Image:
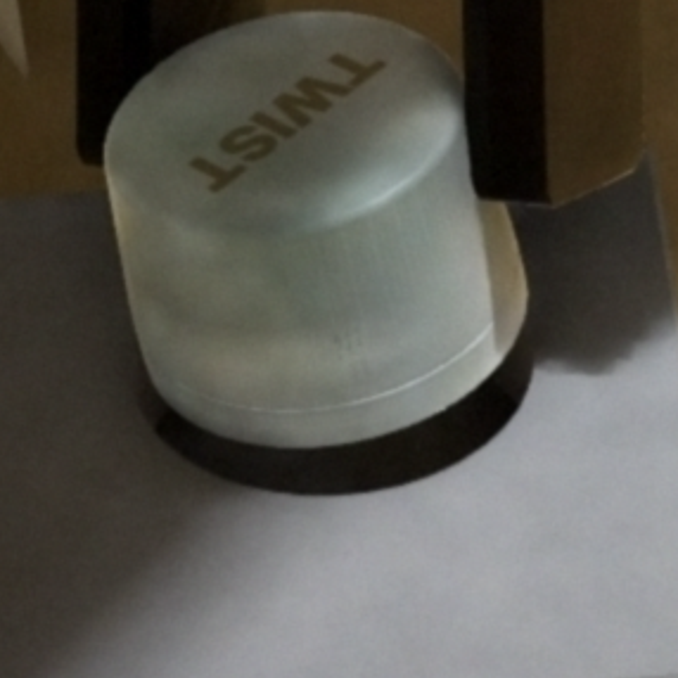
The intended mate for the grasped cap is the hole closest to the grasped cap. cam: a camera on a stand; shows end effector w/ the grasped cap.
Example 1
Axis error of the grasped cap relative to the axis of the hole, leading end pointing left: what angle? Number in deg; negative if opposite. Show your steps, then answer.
Leading end at (335, 318)
20 mm back along its center line: (290, 132)
If it were straight, that would be at (322, 133)
The difference has a component of 32.3 px left
At about 12.4 px/mm, that's 32.3 / 12.4 = 2.6 mm
Its top leans asin(2.6 / 20) = 7° that way, so its leading end points right
=> -7
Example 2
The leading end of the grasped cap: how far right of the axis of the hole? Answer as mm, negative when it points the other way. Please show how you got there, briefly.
Leading end at (335, 318), hole at (332, 360)
Gap along the axis ≈ 4.0 mm
Pushed straight in, it lands at (337, 354)
Its miss has a component of 5.5 px right
Scale that way ≈ 12.06 px/mm
Offset = 5.5 / 12.06 = 0.5 mm
=> 0.5
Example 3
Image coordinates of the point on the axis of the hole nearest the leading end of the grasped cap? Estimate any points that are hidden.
(330, 324)
